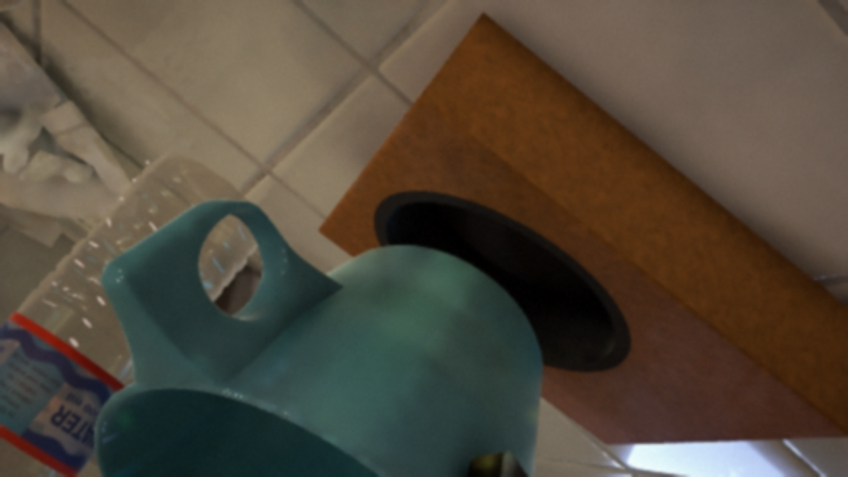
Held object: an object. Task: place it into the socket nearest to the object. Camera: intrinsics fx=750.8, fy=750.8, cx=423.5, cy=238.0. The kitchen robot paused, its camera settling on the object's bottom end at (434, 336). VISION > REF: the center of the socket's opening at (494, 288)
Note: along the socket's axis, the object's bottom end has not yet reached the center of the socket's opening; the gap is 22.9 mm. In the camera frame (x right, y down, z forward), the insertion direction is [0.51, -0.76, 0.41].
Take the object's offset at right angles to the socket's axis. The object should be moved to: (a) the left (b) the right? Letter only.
b

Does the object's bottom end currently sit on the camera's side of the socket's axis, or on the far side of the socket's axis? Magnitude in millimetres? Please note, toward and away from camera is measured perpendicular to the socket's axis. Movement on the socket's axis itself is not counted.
Camera's side, 3.7 mm

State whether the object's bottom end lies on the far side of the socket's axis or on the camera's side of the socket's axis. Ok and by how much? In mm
Camera's side, 3.7 mm

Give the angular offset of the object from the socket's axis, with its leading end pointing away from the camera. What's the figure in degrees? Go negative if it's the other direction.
23
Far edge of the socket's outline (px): (469, 326)
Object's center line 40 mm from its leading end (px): (364, 446)
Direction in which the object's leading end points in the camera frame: [0.41, -0.53, 0.74]
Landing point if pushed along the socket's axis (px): (475, 271)
